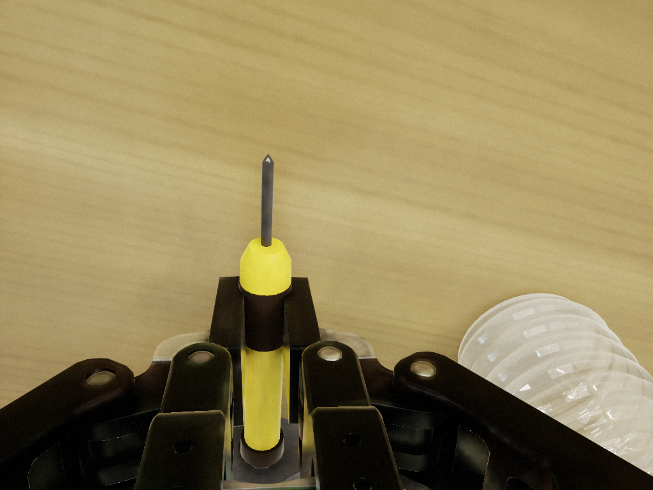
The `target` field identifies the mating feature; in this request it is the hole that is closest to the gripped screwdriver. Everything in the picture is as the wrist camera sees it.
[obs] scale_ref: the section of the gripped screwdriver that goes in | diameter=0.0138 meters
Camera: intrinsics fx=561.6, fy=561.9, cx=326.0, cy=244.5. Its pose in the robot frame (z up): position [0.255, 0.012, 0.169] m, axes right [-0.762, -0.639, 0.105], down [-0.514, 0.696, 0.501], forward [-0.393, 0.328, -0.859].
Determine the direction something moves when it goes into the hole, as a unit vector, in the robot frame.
[-0.58, 0.82, 0.00]
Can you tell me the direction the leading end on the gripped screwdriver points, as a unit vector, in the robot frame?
[-0.59, 0.81, -0.01]
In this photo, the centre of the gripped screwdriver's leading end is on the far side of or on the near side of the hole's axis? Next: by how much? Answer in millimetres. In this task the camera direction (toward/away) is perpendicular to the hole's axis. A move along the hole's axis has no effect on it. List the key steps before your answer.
Leading end at (261, 455), hole at (261, 447)
Gap along the axis ≈ 2.1 mm
Pushed straight in, it lands at (261, 459)
Its miss has a component of 12.3 px to the near side
Scale that way ≈ 2.48 px/mm
Offset = 12.3 / 2.48 = 5.0 mm
=> Near side, 5.0 mm
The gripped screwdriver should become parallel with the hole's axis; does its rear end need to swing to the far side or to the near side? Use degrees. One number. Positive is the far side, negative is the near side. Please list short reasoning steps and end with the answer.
Leading end at (261, 455)
50 mm back along its center line: (264, 336)
If it were straight, that would be at (266, 334)
The difference has a component of 1.5 px to the near side
At about 2.28 px/mm, that's 1.5 / 2.28 = 0.7 mm
Its rear end leans asin(0.7 / 50) = 1° that way, so its leading end points to the far side
=> 1
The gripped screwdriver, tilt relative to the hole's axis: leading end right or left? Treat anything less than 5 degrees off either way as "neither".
neither
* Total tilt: 1 degree
